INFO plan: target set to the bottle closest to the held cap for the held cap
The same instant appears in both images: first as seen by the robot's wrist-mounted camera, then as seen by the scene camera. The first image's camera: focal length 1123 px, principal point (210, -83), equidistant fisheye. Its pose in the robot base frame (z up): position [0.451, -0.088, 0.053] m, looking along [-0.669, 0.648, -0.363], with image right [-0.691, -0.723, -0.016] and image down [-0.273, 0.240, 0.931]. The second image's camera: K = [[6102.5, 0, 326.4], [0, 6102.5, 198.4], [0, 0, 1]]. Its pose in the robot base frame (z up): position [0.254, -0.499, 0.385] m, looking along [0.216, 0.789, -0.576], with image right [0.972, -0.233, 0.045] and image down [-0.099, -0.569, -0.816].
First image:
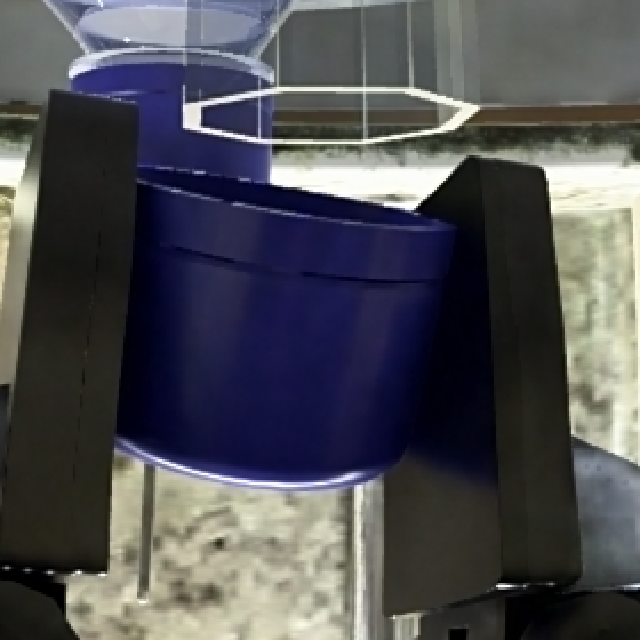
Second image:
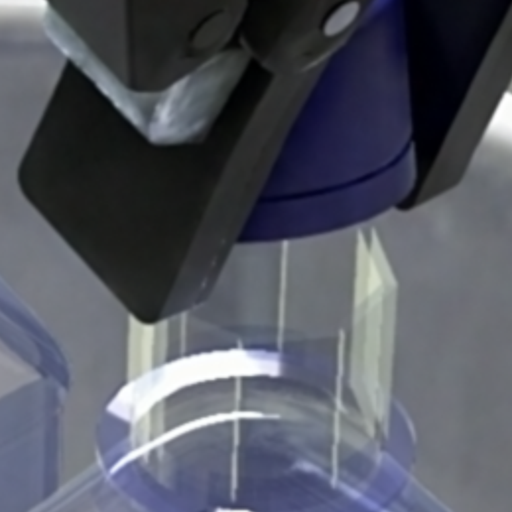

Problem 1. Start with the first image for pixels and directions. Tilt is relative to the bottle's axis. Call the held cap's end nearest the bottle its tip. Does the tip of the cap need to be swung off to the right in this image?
No.

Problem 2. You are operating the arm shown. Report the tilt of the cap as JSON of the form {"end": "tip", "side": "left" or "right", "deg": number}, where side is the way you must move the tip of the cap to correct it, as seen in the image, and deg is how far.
{"end": "tip", "side": "left", "deg": 10}

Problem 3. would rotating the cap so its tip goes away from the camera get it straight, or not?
yes

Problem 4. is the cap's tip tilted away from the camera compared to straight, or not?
no

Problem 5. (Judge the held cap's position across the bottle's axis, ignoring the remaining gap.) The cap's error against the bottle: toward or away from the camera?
Away

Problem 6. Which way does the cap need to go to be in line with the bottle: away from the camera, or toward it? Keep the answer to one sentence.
It needs to go toward the camera.
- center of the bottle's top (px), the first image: (326, 119)
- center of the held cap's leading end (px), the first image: (277, 196)
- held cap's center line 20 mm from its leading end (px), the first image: (236, 413)
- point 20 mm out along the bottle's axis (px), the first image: (327, 354)
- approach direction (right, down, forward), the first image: [0.02, -0.93, 0.36]
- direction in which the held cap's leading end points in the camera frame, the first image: [0.18, -0.97, 0.16]
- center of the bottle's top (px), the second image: (264, 267)
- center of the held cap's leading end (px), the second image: (254, 184)
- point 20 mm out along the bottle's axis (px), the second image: (272, 99)
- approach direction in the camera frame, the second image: [-0.04, 0.82, 0.58]
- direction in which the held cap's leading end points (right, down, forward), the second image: [0.05, 0.93, 0.36]
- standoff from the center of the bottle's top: 6.2 mm
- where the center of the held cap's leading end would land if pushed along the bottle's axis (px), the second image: (251, 235)
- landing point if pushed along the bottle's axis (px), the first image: (277, 127)
